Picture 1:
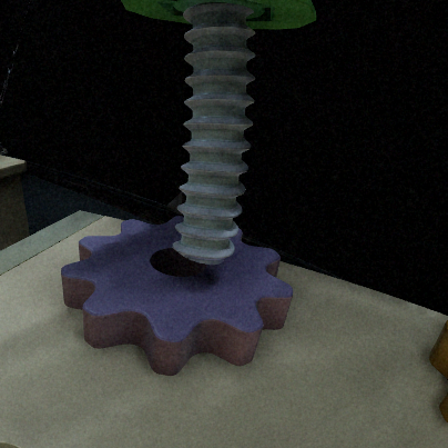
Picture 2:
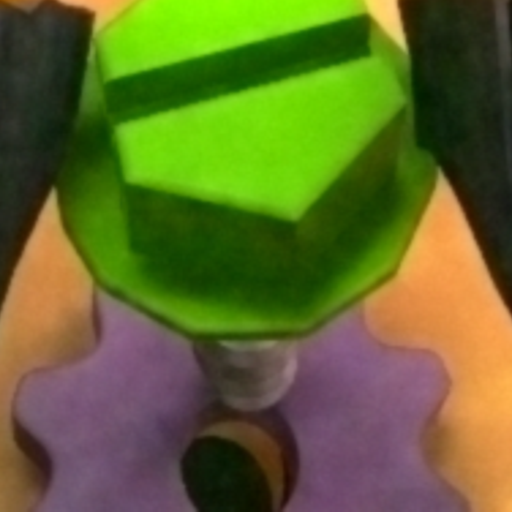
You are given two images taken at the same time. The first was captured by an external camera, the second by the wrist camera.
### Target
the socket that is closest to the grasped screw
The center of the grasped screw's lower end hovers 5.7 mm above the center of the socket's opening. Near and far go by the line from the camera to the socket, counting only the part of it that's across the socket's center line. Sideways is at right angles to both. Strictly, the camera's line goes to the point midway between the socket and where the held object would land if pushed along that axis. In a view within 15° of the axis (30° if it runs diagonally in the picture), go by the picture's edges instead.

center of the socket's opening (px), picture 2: (239, 459)
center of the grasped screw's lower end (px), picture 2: (249, 359)
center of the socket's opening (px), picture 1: (178, 260)
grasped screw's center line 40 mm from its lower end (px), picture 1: (215, 44)
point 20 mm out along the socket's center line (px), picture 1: (182, 174)
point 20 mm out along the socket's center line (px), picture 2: (257, 390)
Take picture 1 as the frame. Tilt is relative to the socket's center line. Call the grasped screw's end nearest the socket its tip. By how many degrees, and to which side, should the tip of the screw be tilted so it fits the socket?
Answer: 5° to the right
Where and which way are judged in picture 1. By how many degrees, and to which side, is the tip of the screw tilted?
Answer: 5° to the left
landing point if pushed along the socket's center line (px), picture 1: (195, 279)
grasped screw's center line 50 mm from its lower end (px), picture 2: (253, 128)
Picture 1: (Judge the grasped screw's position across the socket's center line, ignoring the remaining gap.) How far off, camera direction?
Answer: 7.2 mm too close to the camera.
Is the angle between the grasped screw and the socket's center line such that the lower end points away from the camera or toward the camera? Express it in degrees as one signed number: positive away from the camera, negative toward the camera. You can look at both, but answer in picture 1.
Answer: -3
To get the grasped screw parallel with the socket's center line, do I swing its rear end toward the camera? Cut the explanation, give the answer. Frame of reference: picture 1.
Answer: yes
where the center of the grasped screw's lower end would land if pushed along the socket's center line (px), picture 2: (244, 378)
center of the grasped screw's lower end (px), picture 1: (198, 254)
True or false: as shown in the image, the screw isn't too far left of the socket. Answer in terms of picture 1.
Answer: True
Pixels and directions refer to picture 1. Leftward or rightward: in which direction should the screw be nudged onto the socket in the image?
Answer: Leftward
